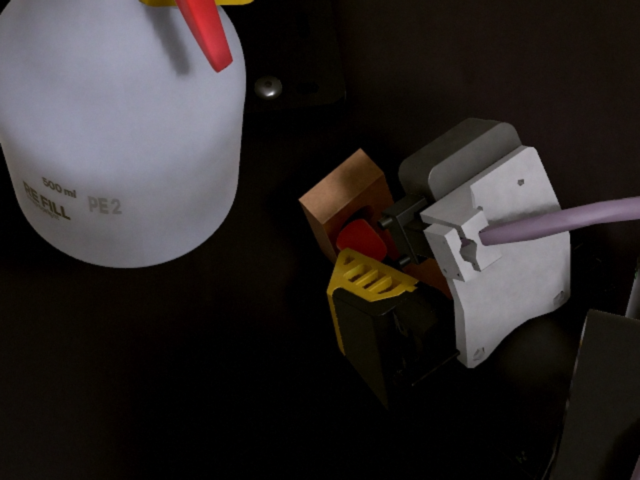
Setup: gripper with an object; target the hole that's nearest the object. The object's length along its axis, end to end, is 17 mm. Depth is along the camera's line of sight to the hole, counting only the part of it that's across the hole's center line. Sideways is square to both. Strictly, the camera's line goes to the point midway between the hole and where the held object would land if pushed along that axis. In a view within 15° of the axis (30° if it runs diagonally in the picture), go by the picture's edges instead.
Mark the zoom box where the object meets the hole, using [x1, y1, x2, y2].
[290, 190, 390, 290]
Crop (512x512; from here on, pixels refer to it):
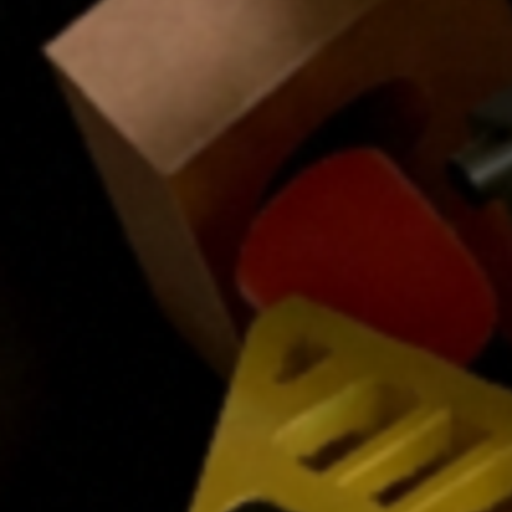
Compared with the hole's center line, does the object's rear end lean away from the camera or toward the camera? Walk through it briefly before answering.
Leading end at [310, 221]
10 mm back along its center line: [388, 299]
If it were straight, that would be at [388, 304]
The difference has a component of 3.5 px toward the camera
At about 4.6 px/mm, that's 3.5 / 4.6 = 0.8 mm
Its rear end leans asin(0.8 / 10) = 5° that way, so its leading end points away from the camera
=> toward
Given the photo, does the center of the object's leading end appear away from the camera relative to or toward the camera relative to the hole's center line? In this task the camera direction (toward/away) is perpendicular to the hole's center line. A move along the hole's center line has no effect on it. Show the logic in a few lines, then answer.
Leading end at [310, 221], hole at [342, 163]
Gap along the axis ≈ 3.4 mm
Pushed straight in, it lands at [283, 192]
Its miss has a component of 19.2 px toward the camera
Scale that way ≈ 4.71 px/mm
Offset = 19.2 / 4.71 = 4.1 mm
=> toward
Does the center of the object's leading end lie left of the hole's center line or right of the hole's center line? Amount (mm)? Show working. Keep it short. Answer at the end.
Leading end at [310, 221], hole at [342, 163]
Gap along the axis ≈ 3.4 mm
Pushed straight in, it lands at [283, 192]
Its miss has a component of 62.6 px left
Scale that way ≈ 12.28 px/mm
Offset = 62.6 / 12.28 = 5.1 mm
=> left, 5.1 mm
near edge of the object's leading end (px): [278, 188]
